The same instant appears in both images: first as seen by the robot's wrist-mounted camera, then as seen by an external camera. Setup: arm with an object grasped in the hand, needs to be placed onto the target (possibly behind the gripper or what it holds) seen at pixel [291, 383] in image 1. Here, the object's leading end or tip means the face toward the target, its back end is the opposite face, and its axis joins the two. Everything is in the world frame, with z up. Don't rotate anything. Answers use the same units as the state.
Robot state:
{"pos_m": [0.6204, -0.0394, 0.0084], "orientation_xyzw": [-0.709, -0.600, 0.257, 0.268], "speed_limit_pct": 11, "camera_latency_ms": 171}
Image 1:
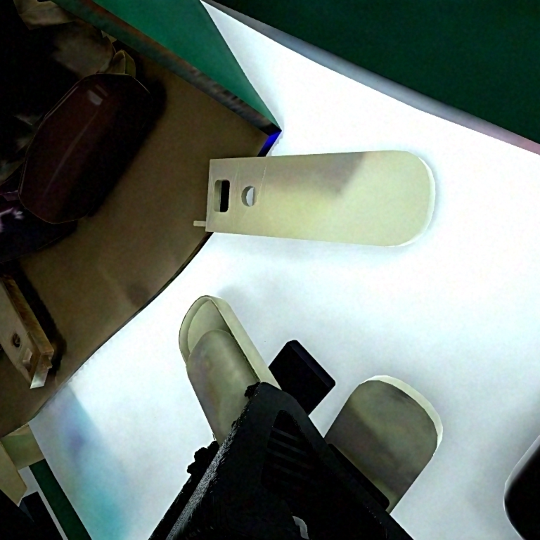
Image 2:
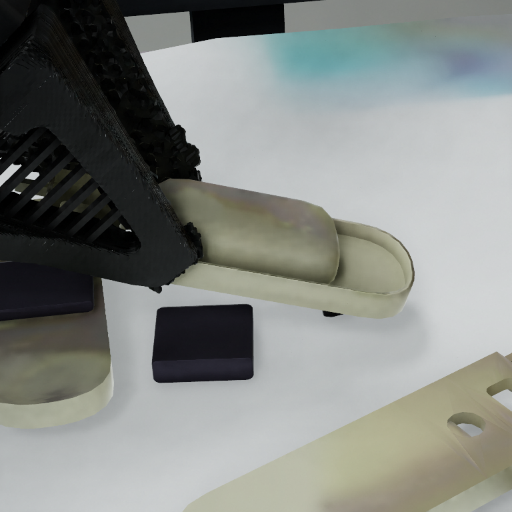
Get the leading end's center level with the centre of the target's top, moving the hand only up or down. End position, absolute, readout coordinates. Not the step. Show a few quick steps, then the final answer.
Now at [0.6204, -0.0394, 0.0084]
Move by [0.0000, 0.0000, -0.0202]
x: 0.6204 + 0.0000 = 0.6204
y: -0.0394 + 0.0000 = -0.0394
z: 0.0084 - 0.0202 = -0.0118
=> [0.6204, -0.0394, -0.0118]
